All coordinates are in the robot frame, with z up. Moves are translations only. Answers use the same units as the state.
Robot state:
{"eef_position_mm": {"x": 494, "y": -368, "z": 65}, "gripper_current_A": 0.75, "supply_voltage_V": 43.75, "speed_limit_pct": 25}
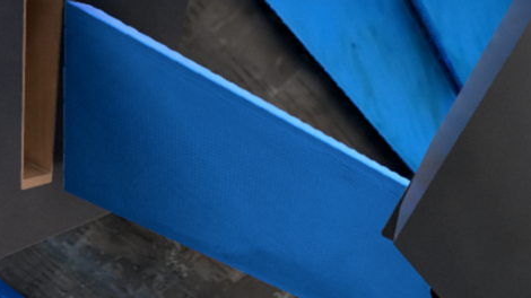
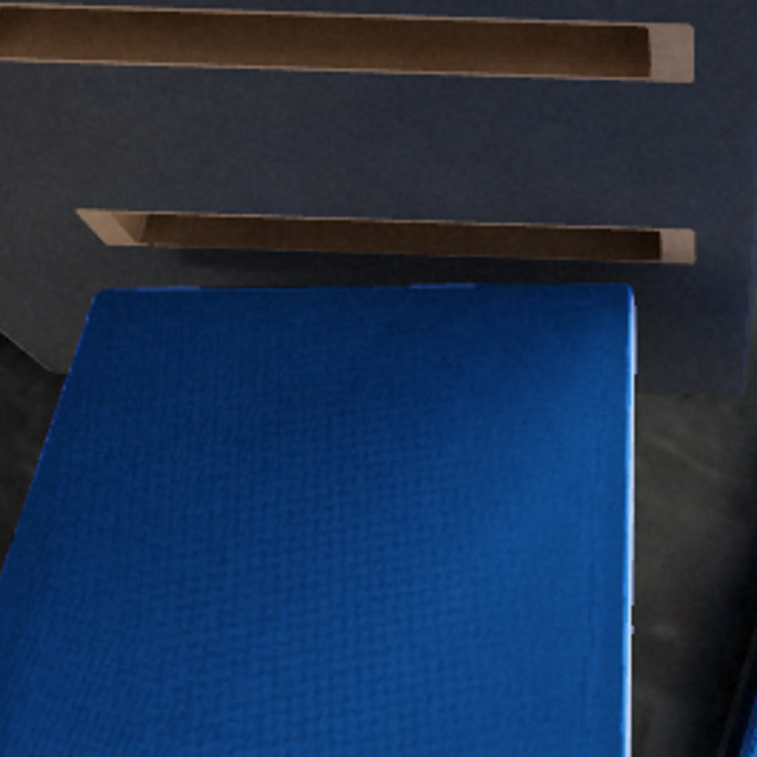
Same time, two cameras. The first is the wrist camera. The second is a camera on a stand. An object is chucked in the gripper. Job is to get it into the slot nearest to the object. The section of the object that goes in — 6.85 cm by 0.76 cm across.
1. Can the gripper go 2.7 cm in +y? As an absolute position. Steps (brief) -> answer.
Now at {"x": 494, "y": -368, "z": 65}
Move by {"x": 0, "y": 27, "z": 0}
x: 494 + 0 = 494
y: -368 + 27 = -341
z: 65 + 0 = 65
Answer: {"x": 494, "y": -341, "z": 65}
